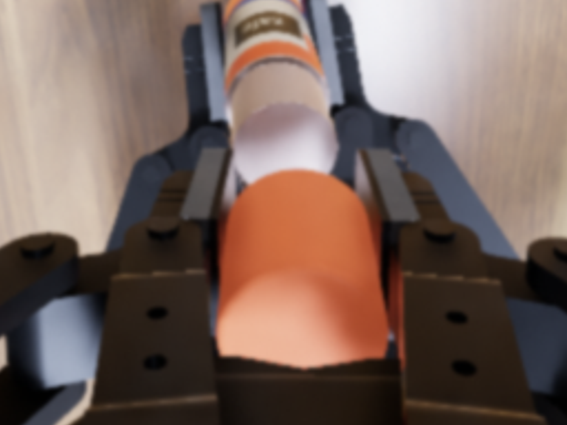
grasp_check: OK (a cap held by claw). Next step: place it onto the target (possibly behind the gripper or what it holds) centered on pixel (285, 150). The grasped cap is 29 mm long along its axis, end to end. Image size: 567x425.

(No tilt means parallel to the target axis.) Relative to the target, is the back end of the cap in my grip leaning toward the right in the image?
No
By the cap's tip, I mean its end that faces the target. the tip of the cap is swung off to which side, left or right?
right
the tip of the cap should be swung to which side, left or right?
left
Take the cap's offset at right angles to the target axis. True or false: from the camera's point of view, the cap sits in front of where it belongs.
False
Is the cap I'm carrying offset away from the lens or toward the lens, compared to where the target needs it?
It's offset away from the lens.
